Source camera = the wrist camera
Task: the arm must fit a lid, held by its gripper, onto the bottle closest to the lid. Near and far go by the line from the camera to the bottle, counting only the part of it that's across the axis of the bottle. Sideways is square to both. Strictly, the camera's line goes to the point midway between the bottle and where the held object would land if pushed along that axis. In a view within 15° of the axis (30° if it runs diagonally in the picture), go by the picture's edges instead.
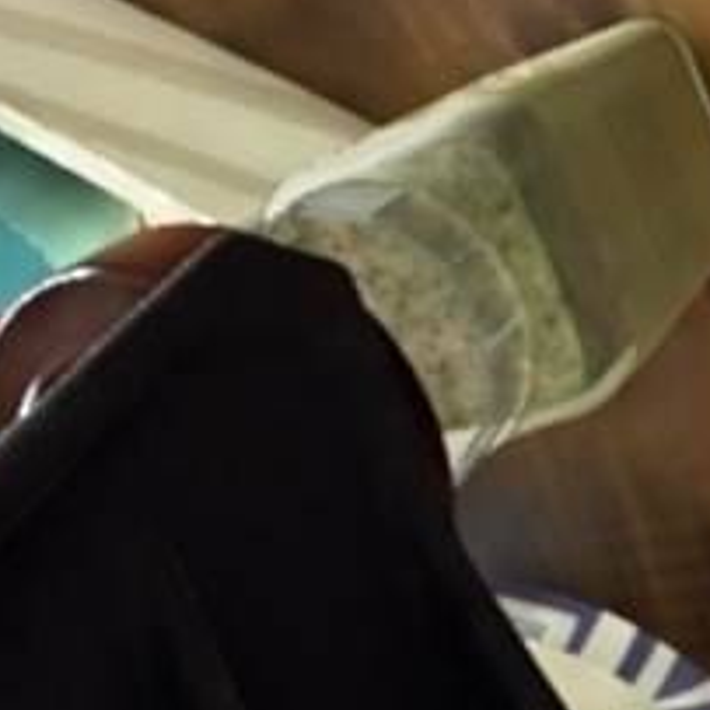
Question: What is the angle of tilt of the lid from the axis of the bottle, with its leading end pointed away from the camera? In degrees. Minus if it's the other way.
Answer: -1
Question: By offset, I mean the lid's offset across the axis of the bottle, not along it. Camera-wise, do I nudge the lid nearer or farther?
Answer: farther
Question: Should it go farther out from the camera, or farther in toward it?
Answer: Farther out from the camera, 10 mm.
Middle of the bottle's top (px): (343, 363)
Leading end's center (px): (236, 451)
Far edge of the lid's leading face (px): (115, 544)
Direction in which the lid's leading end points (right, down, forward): [0.58, -0.45, 0.68]
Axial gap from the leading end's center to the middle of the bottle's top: 34 mm
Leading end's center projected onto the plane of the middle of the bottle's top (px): (400, 323)
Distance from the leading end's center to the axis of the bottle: 10 mm
